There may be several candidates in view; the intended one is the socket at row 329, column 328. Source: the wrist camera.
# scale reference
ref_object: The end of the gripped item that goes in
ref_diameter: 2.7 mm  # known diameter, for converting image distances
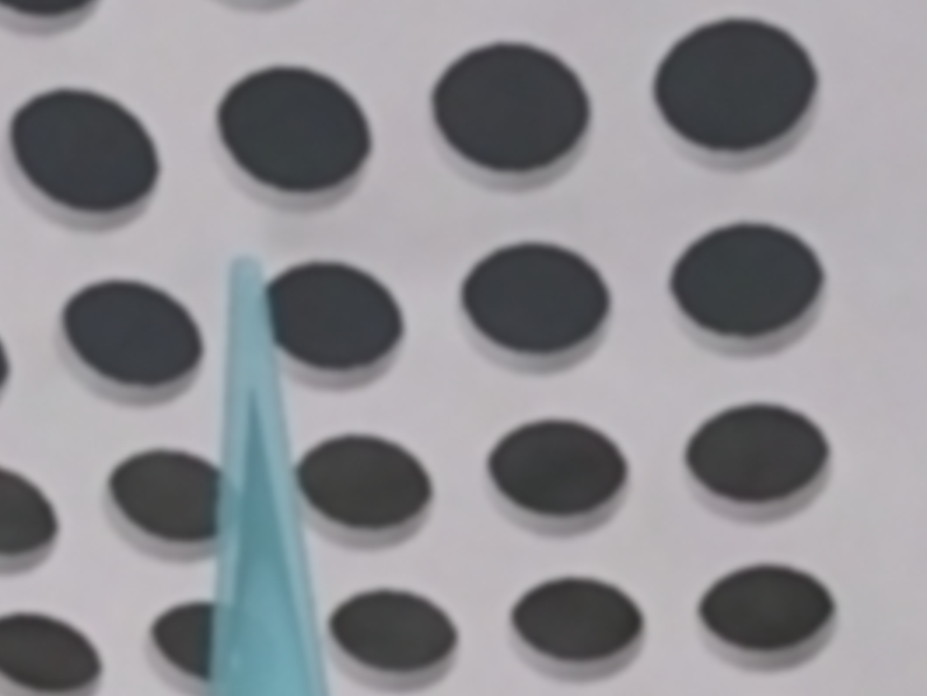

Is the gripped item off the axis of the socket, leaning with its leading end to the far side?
no
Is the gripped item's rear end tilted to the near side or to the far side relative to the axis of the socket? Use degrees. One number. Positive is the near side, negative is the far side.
-13
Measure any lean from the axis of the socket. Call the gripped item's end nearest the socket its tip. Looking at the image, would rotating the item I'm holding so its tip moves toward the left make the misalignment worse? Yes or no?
Yes
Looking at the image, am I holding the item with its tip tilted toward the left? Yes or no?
Yes
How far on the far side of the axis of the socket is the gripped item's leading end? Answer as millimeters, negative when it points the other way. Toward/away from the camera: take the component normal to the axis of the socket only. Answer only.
-4
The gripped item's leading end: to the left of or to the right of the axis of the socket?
left
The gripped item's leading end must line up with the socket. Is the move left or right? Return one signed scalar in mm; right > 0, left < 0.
5
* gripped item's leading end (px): (245, 266)
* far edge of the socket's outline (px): (314, 391)
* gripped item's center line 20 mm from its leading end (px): (263, 599)
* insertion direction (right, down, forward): [0.10, -0.74, 0.67]
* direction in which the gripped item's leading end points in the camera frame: [-0.06, -0.89, 0.45]
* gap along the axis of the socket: 2 mm
